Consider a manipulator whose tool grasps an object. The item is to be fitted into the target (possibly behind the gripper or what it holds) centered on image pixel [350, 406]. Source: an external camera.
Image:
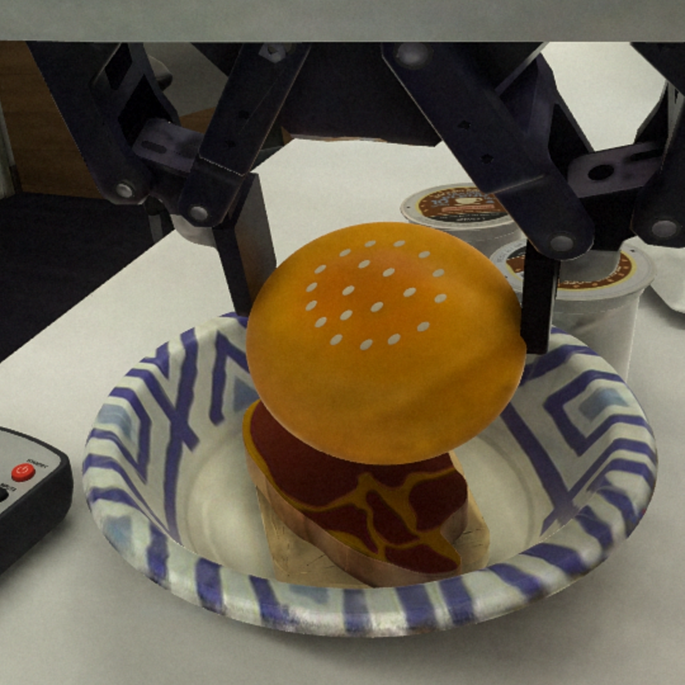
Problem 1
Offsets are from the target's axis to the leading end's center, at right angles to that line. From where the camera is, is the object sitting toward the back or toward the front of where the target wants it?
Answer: front
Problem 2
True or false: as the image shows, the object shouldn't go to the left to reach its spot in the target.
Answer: False
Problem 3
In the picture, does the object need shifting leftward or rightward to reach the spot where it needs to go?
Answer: It needs shifting leftward.
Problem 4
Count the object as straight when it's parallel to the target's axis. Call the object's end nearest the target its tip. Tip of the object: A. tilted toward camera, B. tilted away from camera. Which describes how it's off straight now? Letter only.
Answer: B
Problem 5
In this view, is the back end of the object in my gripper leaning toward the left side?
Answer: Yes
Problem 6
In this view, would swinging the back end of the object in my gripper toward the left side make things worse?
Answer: Yes
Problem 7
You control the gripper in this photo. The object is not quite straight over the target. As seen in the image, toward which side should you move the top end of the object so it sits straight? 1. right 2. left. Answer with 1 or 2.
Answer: 1
